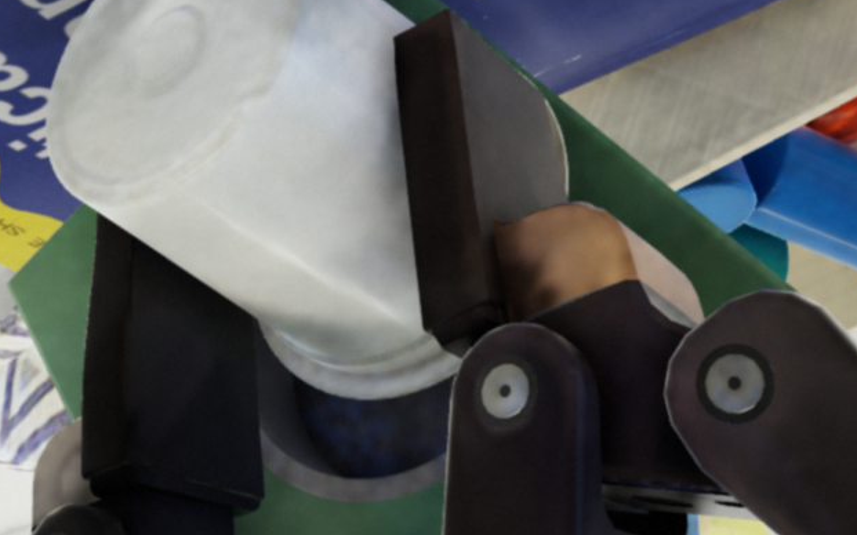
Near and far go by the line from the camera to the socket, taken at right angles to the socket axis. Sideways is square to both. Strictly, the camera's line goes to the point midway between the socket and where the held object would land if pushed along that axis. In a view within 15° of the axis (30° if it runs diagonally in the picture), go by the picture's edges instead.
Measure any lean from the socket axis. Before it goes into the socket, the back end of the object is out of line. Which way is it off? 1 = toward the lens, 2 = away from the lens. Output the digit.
2
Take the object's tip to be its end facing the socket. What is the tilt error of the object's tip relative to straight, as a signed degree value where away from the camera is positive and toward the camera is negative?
-4°
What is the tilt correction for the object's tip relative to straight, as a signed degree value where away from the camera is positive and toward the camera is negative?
+4°
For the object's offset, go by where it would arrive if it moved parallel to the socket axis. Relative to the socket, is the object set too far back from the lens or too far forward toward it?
Too far forward toward the lens, 5 mm.
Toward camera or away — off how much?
5 mm toward the camera.
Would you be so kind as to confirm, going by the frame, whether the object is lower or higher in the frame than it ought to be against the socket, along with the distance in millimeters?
Higher, 11 mm
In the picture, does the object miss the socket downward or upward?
It misses upward in the picture.
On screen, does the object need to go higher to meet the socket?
No
